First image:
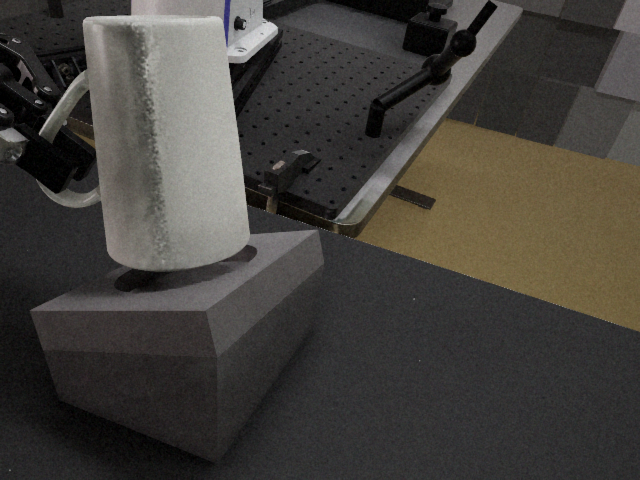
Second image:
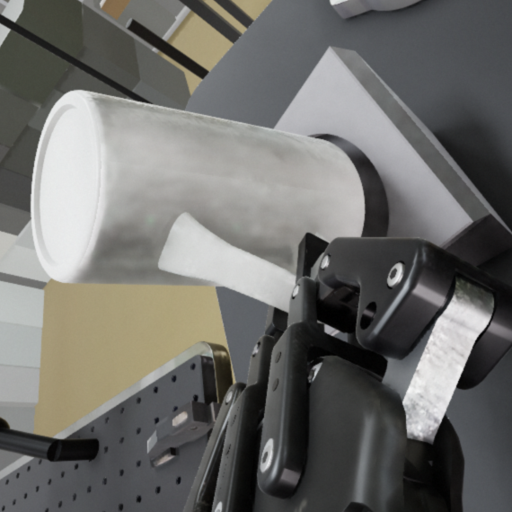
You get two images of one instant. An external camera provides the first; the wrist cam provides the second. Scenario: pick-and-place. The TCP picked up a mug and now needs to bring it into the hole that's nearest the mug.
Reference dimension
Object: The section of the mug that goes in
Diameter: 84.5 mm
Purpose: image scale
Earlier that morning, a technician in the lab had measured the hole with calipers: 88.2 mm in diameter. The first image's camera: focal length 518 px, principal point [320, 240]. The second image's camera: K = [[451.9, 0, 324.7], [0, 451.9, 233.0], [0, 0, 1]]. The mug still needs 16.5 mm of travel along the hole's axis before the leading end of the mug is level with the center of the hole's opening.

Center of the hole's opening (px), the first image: [187, 265]
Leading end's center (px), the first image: [180, 240]
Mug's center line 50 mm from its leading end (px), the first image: [171, 161]
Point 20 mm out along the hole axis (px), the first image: [179, 234]
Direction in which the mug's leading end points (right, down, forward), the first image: [0.00, 0.91, 0.42]
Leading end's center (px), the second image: [306, 213]
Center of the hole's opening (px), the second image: [324, 209]
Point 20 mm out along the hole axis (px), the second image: [302, 214]
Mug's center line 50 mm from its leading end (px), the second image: [233, 205]
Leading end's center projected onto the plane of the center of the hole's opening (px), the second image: [324, 208]
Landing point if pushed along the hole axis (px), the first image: [187, 265]
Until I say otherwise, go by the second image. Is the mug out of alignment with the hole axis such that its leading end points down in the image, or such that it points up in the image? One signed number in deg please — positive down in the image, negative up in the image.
14.5
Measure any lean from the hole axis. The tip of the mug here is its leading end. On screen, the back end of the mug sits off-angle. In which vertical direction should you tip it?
Down
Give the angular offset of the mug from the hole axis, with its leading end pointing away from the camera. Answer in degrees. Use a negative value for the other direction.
-1.1
